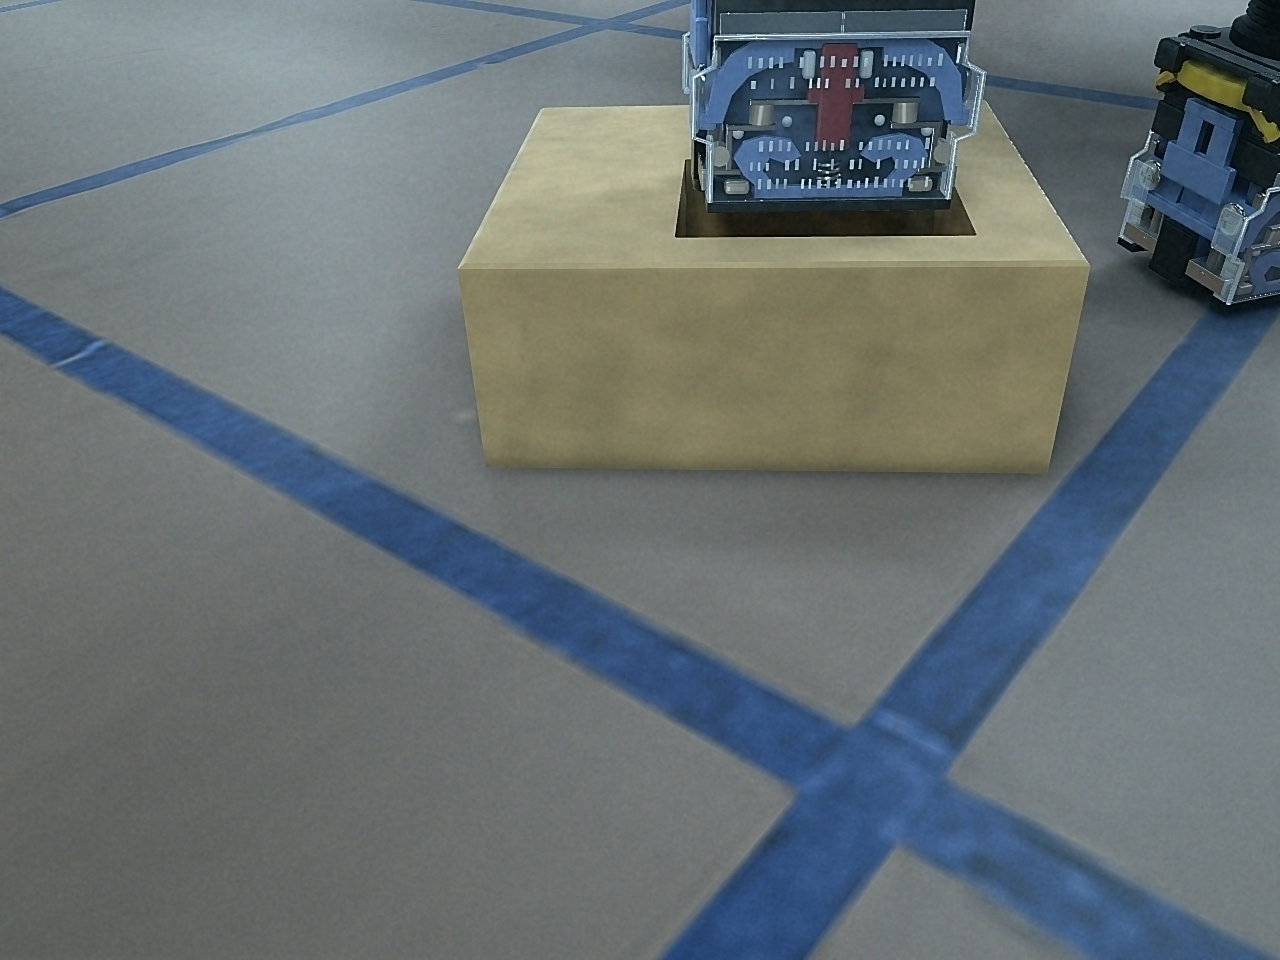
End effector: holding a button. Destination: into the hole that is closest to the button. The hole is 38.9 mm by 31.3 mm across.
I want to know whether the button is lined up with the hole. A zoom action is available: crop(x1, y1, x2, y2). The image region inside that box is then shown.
crop(620, 0, 1140, 520)
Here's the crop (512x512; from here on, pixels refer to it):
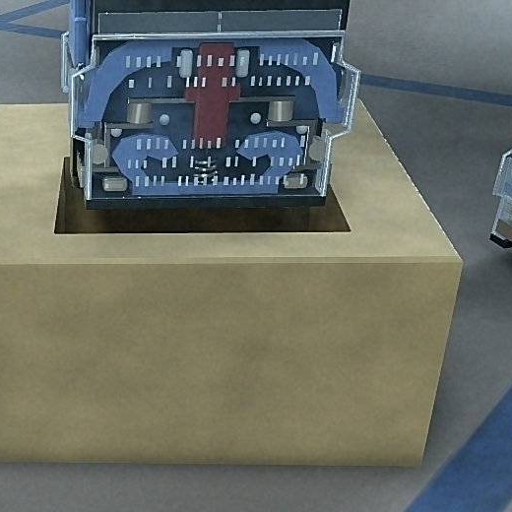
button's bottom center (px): (190, 177)
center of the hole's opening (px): (194, 190)
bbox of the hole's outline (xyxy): [53, 153, 351, 234]
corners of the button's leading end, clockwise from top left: (66, 152), (287, 149), (334, 207), (75, 211)
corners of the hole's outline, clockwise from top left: (64, 156), (316, 153), (351, 232), (53, 234)
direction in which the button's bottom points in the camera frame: [0.01, 0.85, 0.53]
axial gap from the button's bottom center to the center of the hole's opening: 2.0 mm
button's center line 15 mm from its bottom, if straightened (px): (195, 69)
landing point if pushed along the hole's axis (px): (189, 191)
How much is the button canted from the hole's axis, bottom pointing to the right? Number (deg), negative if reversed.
-1
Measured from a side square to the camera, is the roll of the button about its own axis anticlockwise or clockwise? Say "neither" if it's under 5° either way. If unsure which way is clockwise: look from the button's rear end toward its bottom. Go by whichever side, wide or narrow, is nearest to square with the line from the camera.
anticlockwise
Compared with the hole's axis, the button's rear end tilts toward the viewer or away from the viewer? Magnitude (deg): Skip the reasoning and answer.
3° away
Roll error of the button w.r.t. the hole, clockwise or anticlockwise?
anticlockwise
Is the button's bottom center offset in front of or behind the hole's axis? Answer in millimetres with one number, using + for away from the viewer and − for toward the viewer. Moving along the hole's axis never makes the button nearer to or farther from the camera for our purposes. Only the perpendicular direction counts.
-0.1
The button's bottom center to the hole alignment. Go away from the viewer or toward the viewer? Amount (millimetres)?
0.1 mm away
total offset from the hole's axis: 0.7 mm
